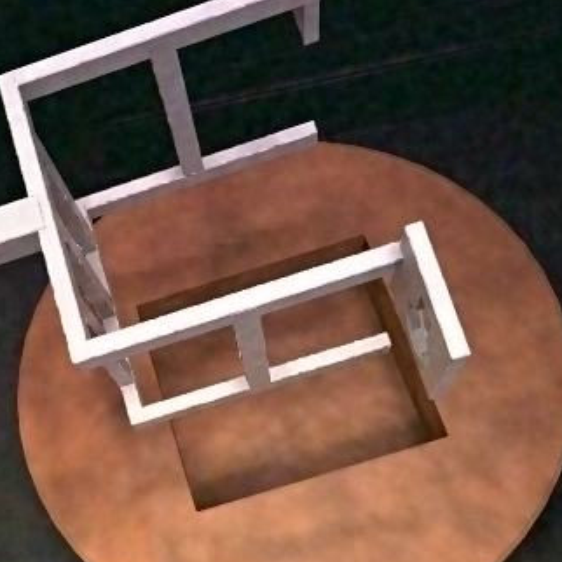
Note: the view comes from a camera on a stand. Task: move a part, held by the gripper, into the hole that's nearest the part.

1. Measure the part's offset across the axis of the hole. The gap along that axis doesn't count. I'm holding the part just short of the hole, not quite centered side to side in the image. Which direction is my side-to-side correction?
Rightward.
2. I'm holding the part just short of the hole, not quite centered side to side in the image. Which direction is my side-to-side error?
Leftward.
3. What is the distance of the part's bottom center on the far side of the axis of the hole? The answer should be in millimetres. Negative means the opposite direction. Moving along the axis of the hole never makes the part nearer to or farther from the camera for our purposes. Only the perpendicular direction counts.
13
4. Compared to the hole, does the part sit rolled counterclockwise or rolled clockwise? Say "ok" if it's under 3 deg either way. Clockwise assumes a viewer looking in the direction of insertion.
ok
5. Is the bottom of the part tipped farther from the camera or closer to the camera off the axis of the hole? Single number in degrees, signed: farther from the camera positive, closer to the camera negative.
10
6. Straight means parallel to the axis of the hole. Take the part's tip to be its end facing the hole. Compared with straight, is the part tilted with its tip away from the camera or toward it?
It's tilted with its tip away from the camera.
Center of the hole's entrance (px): [283, 367]
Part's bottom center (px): [225, 279]
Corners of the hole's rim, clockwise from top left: [135, 305], [364, 234], [448, 436], [196, 512]
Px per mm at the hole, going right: 3.3
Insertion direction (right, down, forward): [0.15, 0.35, 0.92]
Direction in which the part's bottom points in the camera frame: [0.16, 0.18, 0.97]
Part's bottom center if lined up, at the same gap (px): [280, 314]
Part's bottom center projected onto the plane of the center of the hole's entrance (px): [234, 334]
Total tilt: 10 deg
